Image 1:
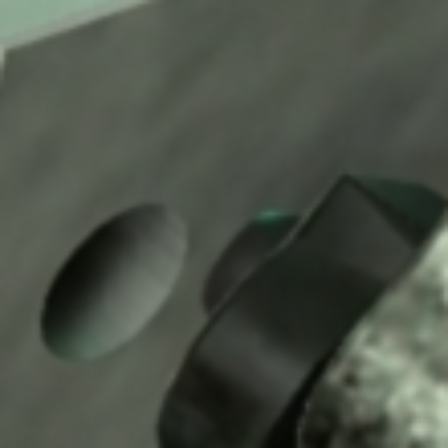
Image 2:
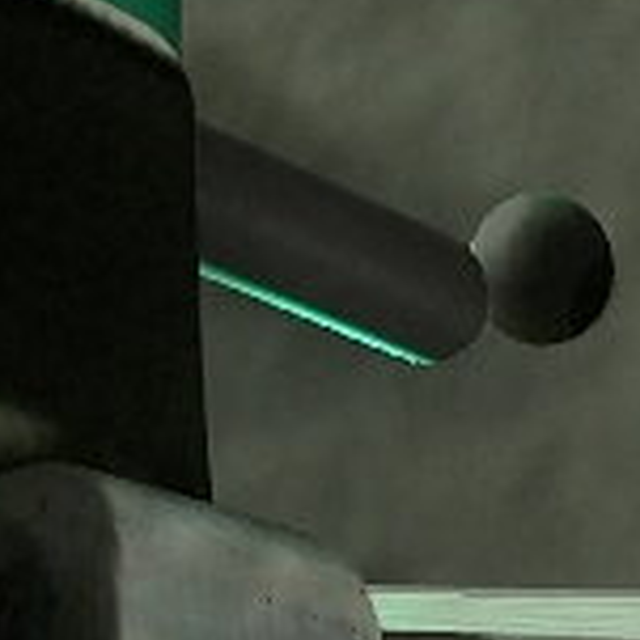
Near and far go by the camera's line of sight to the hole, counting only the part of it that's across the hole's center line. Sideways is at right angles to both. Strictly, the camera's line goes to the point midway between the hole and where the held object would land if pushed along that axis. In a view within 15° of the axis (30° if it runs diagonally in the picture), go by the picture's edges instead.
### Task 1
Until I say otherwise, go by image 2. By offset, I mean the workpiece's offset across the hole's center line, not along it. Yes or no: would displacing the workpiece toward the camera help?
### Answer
Yes

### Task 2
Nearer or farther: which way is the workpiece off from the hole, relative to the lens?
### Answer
Farther

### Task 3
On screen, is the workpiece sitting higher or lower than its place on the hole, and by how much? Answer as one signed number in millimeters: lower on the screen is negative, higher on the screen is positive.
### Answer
-5 mm

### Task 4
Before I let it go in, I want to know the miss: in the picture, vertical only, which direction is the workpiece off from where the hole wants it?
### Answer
Down

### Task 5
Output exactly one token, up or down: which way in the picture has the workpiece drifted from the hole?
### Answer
down

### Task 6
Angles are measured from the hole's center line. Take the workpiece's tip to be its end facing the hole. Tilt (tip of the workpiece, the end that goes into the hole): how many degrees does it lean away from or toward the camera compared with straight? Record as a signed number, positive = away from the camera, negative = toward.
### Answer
-13°
